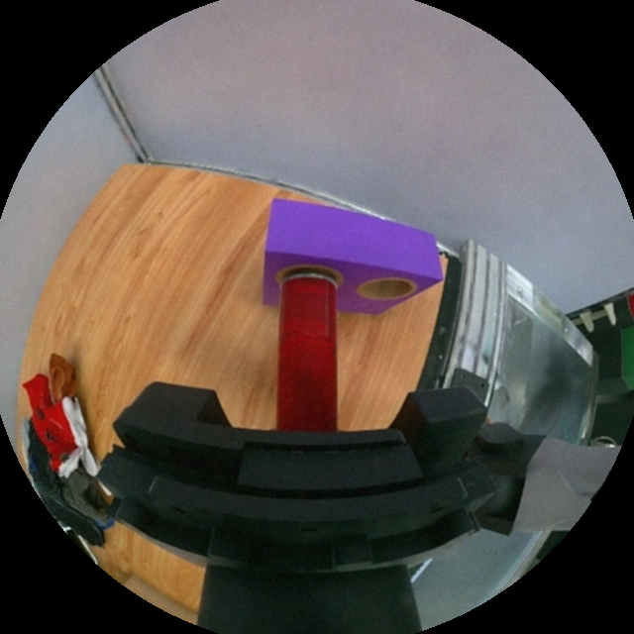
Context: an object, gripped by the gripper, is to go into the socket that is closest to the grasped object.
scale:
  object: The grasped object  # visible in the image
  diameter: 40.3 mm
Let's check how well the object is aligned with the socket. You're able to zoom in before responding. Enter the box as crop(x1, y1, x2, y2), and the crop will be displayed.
crop(180, 220, 420, 460)
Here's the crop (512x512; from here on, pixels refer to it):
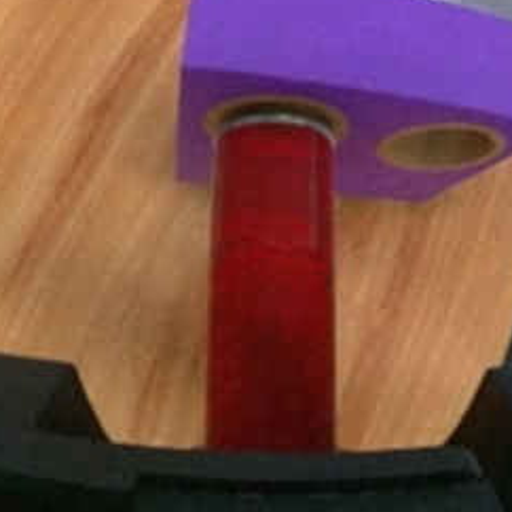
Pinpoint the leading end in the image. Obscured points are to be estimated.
(274, 141)
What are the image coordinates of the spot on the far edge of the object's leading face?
(273, 163)
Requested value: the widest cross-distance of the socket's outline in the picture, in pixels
122 px
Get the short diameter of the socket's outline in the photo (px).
48 px
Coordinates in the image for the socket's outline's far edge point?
(275, 150)
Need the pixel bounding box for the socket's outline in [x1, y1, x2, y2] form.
[215, 101, 337, 150]
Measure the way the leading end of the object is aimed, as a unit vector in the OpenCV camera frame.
[0.01, -0.96, 0.29]
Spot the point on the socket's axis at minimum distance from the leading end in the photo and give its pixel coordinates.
(275, 141)
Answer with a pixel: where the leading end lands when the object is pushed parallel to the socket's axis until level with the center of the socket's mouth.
(274, 127)
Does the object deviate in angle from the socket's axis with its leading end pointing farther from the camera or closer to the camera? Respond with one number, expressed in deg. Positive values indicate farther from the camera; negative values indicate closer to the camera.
3
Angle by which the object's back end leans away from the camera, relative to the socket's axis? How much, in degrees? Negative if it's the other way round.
-3
